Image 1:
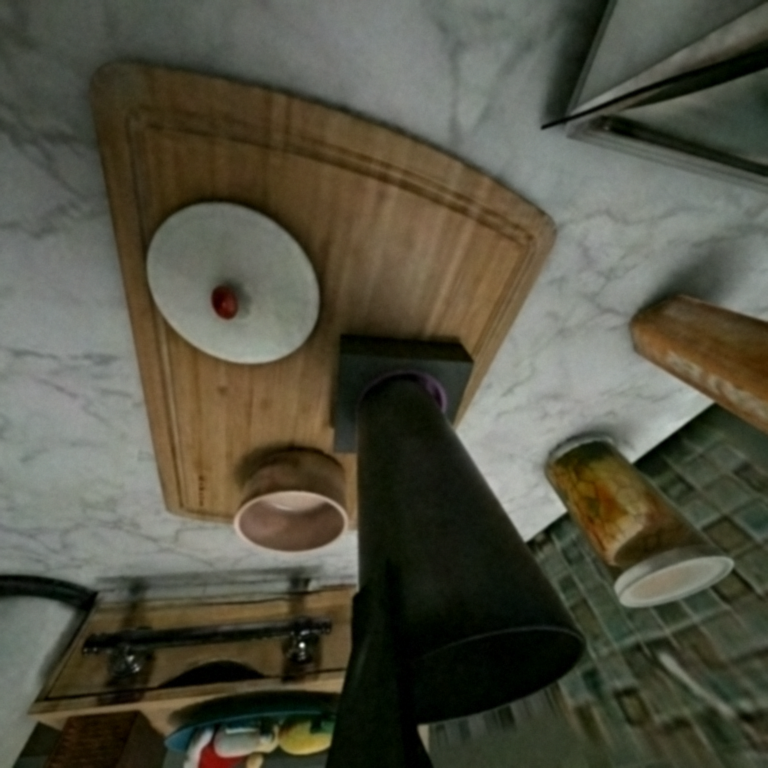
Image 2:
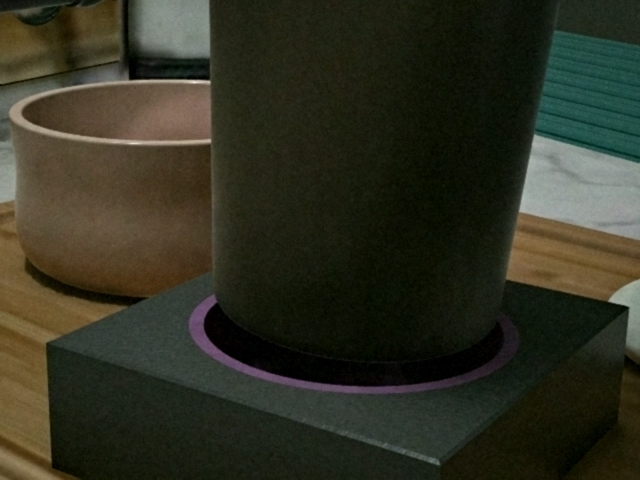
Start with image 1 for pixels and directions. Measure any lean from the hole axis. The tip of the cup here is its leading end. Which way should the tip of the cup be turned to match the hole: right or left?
Right
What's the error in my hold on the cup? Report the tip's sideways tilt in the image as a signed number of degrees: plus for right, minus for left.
-3°
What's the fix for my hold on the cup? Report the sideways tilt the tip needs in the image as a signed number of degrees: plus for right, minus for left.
3°
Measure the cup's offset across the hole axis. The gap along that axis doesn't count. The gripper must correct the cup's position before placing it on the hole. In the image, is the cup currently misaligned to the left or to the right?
To the left
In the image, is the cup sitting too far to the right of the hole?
No
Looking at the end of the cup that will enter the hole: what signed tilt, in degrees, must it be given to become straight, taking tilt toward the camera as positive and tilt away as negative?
3°
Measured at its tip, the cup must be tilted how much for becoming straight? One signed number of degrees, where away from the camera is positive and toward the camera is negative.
-3°
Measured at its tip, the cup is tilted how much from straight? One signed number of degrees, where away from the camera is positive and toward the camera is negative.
+3°
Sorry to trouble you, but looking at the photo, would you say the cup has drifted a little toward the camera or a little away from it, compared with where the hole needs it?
away
